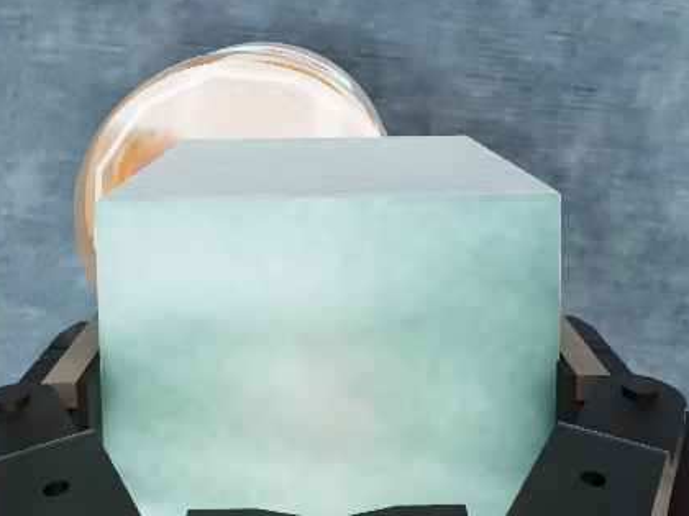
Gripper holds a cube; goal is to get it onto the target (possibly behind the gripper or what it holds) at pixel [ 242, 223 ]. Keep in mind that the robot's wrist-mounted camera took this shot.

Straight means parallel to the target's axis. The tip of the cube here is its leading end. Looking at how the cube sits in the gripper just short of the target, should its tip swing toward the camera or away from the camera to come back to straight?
Its tip should swing 5° toward the camera.
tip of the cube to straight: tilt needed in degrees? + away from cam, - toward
-5°
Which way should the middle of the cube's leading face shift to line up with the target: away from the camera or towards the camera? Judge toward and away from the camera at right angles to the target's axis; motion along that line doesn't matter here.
Towards
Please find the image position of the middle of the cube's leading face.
(326, 279)
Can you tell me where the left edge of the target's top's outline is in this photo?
(72, 192)
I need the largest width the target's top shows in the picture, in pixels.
341 px
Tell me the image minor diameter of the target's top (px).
322 px
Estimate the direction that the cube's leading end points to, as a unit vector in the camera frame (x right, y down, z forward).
[-0.03, -0.09, 1.00]
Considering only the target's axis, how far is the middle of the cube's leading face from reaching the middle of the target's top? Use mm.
3.5 mm
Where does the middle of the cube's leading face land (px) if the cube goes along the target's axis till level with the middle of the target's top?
(326, 274)
